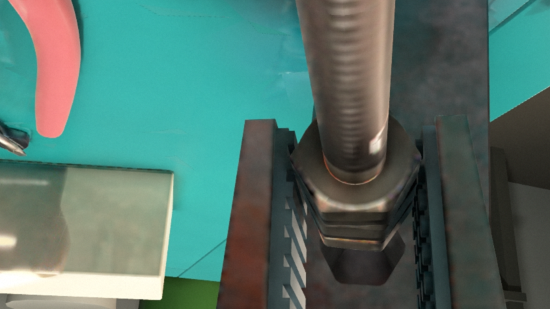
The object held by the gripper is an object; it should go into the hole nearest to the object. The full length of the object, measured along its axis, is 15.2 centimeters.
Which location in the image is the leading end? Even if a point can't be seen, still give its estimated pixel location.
(357, 204)
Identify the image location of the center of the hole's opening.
(361, 245)
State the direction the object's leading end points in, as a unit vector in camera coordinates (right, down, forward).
[0.09, 0.42, 0.90]
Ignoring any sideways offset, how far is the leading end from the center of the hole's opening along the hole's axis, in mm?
Hard to tell when looking along the axis: roughly 29 to 46 mm. A look from the side would settle it.
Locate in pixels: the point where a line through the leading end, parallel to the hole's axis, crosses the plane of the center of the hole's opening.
(359, 259)
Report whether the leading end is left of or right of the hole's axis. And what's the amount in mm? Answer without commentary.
Left, 1 mm
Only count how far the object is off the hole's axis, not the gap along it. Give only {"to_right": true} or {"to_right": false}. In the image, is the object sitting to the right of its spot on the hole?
{"to_right": false}
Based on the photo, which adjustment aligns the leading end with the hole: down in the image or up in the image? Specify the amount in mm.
Up, 3 mm
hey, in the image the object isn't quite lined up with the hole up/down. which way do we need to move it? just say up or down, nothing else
up
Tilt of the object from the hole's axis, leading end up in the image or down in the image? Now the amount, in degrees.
Up, 1°
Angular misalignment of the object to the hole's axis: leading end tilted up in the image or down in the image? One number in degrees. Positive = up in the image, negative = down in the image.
1
